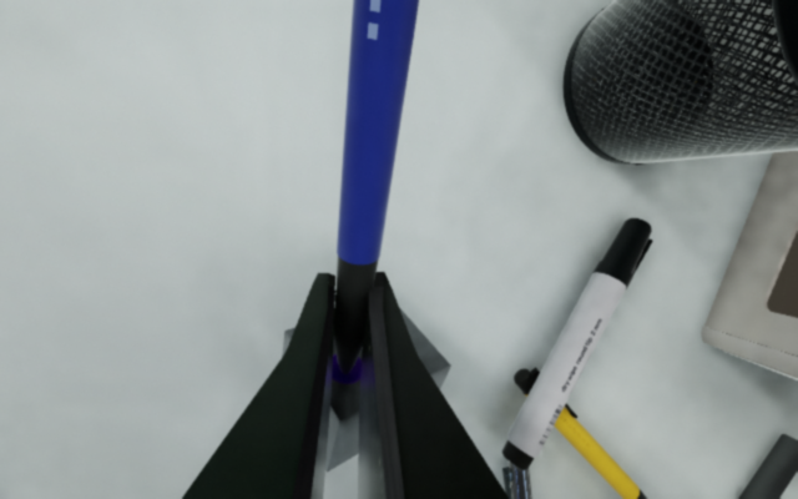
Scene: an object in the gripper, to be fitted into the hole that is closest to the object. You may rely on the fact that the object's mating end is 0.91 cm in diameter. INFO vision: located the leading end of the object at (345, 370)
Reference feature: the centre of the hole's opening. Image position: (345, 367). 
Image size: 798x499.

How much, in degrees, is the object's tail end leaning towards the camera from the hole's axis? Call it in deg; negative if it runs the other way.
0

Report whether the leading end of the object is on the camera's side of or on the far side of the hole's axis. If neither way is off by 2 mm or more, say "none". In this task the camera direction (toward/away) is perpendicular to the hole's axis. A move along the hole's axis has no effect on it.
none

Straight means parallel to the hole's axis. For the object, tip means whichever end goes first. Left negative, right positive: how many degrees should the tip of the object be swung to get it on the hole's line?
-5°

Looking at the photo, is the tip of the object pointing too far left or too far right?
It's pointing too far right.
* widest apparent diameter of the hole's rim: 35 px
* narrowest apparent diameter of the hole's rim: 29 px
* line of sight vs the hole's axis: 38°
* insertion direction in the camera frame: [-0.23, 0.80, 0.55]
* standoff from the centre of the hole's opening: 0.7 mm
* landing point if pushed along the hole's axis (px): (345, 371)
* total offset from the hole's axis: 1.6 mm
